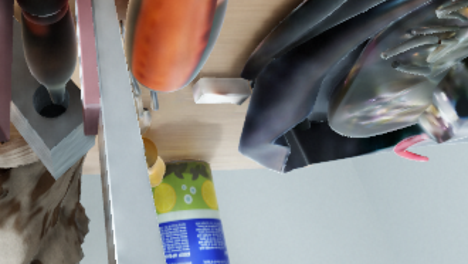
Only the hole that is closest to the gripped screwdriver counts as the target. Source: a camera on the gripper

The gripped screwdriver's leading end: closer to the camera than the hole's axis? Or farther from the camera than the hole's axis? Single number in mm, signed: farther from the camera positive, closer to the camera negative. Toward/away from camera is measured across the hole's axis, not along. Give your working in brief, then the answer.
Leading end at [57, 99], hole at [51, 99]
Gap along the axis ≈ 0.1 mm
Pushed straight in, it lands at [58, 100]
Its miss has a component of 1.4 px closer to the camera
Scale that way ≈ 2.52 px/mm
Offset = 1.4 / 2.52 = 0.6 mm
Answer: -0.6
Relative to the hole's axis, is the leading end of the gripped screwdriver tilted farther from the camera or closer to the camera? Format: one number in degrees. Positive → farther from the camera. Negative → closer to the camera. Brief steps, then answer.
If it were straight, the gripped screwdriver would be seen about 22° from end-on
It's seen about 26° from end-on
Its back end leans 26 - 22 = 4° farther from the camera, so its leading end points closer to the camera
Answer: -4
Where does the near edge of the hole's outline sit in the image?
[53, 117]
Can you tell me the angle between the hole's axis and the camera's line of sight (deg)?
23 degrees
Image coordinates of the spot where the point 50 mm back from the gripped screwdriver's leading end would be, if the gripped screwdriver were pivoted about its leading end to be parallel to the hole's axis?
[50, 30]
